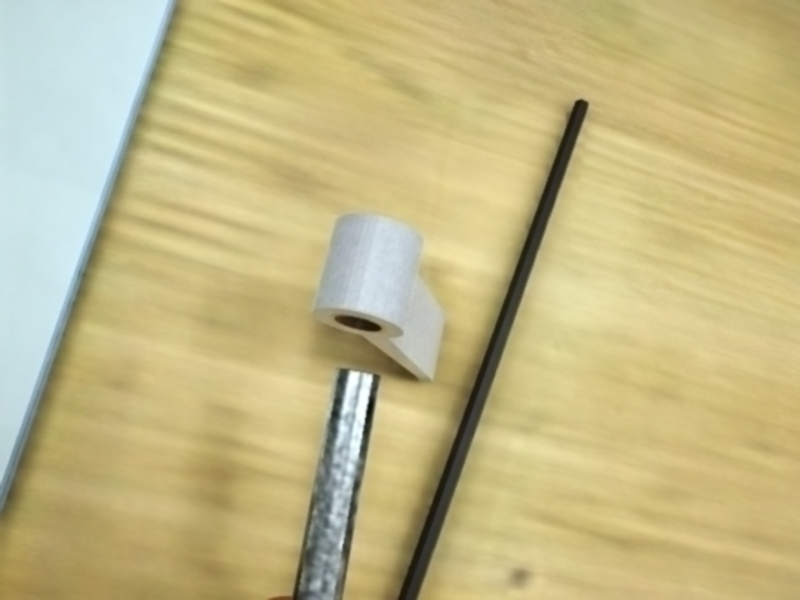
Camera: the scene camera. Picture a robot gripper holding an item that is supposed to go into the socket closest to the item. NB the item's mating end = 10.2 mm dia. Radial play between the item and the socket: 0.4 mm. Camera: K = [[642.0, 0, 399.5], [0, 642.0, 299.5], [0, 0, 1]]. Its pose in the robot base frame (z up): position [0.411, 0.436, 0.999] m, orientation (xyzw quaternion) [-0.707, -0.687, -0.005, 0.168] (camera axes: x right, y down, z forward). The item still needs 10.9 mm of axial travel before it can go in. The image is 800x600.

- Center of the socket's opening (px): [357, 323]
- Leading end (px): [358, 371]
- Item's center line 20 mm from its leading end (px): [341, 465]
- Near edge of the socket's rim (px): [359, 317]
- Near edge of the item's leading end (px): [358, 370]
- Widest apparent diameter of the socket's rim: 49 px
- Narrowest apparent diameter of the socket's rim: 11 px
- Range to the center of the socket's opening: 14.5 cm
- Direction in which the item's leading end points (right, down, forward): [0.17, -0.97, 0.17]
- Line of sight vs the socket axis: 77°
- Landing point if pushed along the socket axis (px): [369, 324]
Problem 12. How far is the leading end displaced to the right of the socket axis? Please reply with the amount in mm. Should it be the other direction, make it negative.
+2.5
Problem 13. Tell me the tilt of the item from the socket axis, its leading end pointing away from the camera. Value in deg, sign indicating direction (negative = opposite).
-6
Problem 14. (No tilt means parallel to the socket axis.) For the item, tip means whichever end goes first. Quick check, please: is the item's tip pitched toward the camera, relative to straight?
Yes
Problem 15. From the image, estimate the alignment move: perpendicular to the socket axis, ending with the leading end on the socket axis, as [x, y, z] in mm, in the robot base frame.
[-0.6, -2.1, -2.4]
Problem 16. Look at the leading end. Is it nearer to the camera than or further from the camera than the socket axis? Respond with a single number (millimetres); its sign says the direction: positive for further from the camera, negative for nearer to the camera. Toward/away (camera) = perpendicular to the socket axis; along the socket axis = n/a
-2.1
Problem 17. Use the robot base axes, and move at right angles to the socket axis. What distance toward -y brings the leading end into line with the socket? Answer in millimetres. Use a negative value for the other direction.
+2.1
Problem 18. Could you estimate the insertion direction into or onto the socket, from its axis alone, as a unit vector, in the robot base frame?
[-0.96, 0.27, 0.00]
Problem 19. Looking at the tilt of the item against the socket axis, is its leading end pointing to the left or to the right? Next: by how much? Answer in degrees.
3° left
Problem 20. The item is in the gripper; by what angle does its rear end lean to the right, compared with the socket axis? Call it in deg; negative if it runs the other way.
+3
